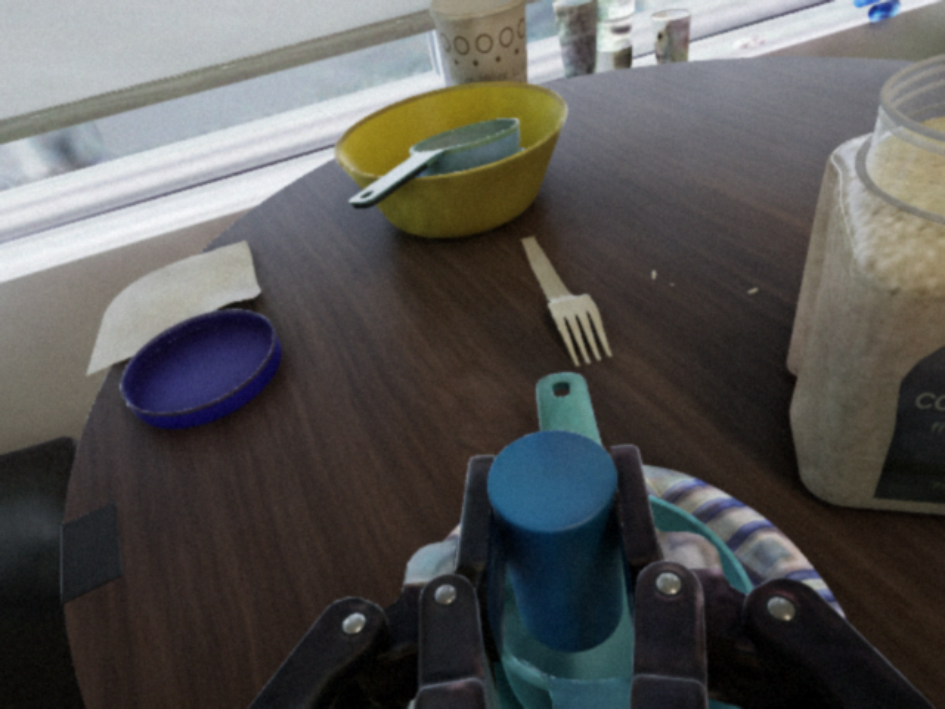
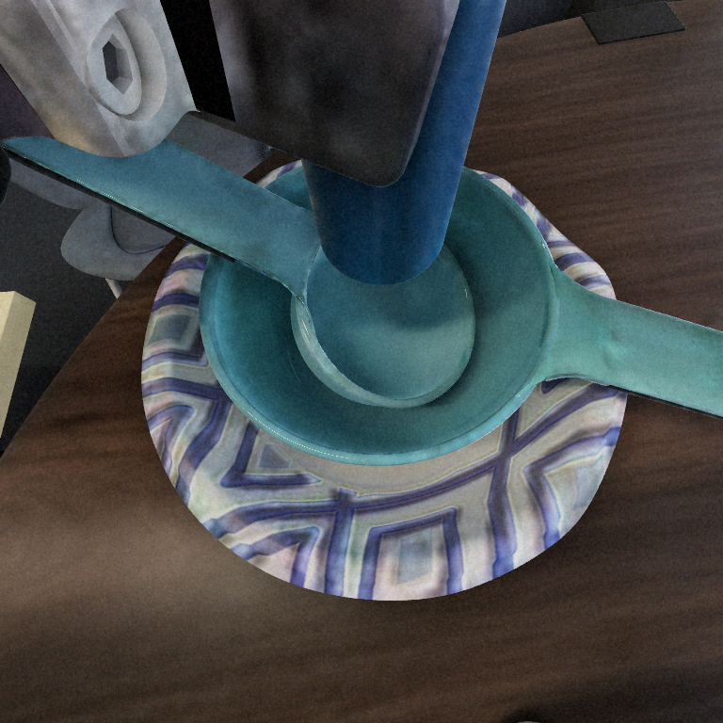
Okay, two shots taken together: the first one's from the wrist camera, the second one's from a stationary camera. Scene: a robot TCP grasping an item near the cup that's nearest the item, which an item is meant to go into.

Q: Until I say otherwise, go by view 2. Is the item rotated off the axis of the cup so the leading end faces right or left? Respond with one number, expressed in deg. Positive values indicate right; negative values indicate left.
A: 0
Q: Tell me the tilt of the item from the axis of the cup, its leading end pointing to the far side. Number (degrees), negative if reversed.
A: -1
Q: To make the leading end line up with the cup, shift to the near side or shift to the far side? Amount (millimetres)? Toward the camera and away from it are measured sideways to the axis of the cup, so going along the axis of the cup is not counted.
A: near side, 9.4 mm
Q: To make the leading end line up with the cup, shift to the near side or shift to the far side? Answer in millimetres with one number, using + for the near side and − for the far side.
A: 9.4
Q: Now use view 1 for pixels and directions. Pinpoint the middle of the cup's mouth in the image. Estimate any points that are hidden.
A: (602, 607)
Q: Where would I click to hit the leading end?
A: (570, 602)
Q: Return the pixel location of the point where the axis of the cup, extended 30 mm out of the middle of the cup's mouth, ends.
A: (599, 552)
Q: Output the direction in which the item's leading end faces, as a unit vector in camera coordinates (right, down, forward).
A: [0.17, 0.75, 0.64]
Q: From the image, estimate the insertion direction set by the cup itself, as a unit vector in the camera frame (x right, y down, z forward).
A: [0.16, 0.75, 0.64]
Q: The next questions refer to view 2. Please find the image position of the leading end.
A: (381, 232)
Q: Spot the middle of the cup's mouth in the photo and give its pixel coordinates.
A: (376, 282)
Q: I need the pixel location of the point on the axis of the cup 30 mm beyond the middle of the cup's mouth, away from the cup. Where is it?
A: (375, 191)
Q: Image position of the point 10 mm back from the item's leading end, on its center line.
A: (382, 201)
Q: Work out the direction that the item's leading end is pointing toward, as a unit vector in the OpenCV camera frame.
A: [0.04, 0.34, 0.94]
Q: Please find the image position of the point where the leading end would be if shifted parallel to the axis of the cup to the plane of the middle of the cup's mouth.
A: (381, 251)
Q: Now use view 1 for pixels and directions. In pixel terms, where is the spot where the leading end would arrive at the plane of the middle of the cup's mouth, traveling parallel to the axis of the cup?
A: (572, 614)
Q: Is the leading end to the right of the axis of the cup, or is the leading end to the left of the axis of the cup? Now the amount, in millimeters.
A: left, 9.3 mm
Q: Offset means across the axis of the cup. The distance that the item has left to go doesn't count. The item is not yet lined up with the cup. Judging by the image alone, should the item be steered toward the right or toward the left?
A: Toward the right
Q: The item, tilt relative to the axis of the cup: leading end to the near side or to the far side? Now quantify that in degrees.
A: 0°
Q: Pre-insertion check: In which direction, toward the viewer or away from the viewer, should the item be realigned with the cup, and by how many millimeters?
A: Away from the viewer, 1.7 mm
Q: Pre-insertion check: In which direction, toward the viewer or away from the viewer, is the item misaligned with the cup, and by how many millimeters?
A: Toward the viewer, 1.7 mm
